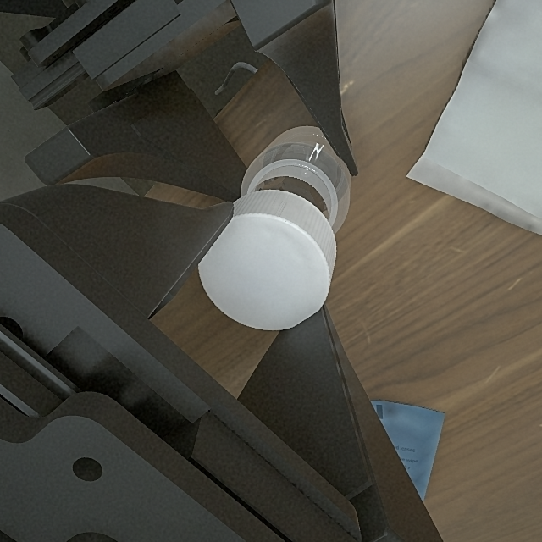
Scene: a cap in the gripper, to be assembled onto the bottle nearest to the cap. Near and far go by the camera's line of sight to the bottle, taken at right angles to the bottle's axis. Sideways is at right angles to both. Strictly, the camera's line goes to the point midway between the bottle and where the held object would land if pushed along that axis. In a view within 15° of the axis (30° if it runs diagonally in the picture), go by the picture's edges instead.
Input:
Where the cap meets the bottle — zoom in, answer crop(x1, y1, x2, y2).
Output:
crop(130, 100, 360, 330)
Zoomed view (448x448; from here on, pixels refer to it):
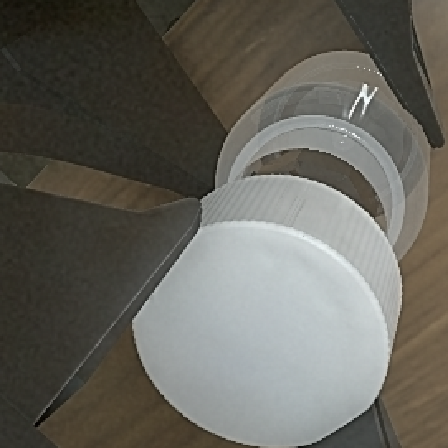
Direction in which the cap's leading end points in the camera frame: [0.21, -0.50, 0.84]
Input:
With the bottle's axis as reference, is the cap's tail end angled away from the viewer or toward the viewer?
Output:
Away
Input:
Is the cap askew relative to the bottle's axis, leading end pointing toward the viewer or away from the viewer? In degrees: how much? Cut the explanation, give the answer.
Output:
Toward, 5°
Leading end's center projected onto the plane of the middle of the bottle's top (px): (310, 221)
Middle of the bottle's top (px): (304, 228)
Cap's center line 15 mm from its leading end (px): (261, 334)
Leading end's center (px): (283, 286)
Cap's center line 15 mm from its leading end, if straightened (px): (265, 326)
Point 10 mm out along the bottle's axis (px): (296, 246)
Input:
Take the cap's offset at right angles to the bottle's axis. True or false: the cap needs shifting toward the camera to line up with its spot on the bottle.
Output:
False
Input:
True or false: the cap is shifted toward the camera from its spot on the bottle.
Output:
True
